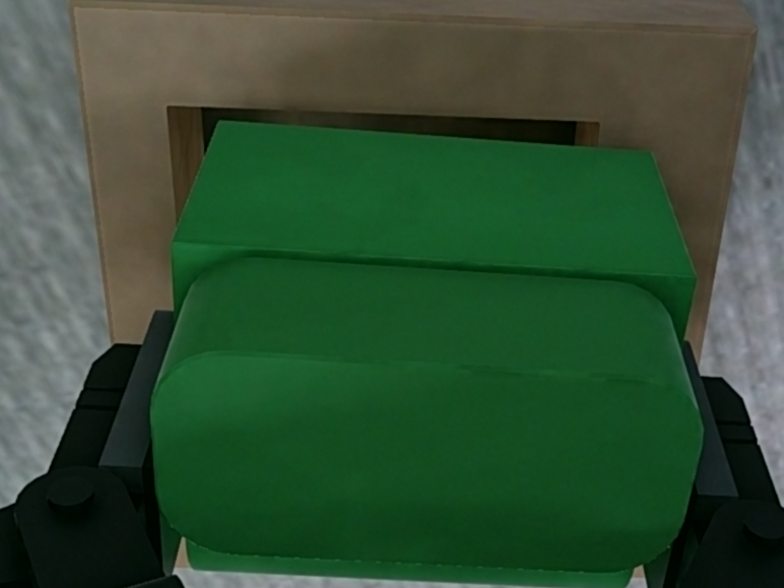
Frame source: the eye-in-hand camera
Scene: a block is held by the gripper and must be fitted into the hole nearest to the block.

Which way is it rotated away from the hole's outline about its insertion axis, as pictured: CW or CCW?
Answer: CW

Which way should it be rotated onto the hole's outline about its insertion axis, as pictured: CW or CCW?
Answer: CCW

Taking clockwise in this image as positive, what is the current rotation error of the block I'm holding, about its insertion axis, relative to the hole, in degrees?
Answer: +2°

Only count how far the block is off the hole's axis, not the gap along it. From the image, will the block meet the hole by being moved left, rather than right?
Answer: Yes

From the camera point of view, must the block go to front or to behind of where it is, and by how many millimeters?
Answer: To behind, 4 mm

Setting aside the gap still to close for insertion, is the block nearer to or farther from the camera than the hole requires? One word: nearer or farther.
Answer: nearer
